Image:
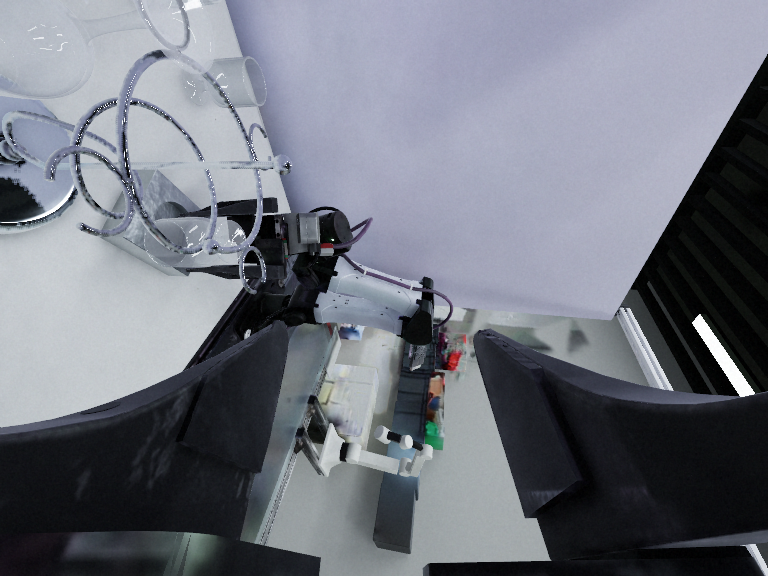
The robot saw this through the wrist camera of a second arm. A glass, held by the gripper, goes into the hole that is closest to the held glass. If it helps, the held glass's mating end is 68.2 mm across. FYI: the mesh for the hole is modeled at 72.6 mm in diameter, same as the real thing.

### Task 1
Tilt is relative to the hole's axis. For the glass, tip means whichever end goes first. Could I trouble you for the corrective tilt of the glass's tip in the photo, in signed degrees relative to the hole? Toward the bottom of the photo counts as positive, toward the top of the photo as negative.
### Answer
-2.6°
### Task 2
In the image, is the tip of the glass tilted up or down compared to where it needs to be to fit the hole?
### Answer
down
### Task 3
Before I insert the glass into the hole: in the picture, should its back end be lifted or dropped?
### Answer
Dropped
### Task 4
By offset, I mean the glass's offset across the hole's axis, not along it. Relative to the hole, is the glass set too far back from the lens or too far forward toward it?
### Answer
Too far forward toward the lens, 18.6 mm.
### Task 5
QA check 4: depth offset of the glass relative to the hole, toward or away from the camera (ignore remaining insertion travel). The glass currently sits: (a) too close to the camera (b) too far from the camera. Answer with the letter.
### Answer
a
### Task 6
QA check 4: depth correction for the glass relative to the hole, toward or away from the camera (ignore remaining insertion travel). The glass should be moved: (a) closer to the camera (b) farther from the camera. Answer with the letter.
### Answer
b
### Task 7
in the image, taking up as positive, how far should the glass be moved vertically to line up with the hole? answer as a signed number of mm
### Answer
+23.6 mm
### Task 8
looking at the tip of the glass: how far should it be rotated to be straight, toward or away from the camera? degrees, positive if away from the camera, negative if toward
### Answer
-7.0°
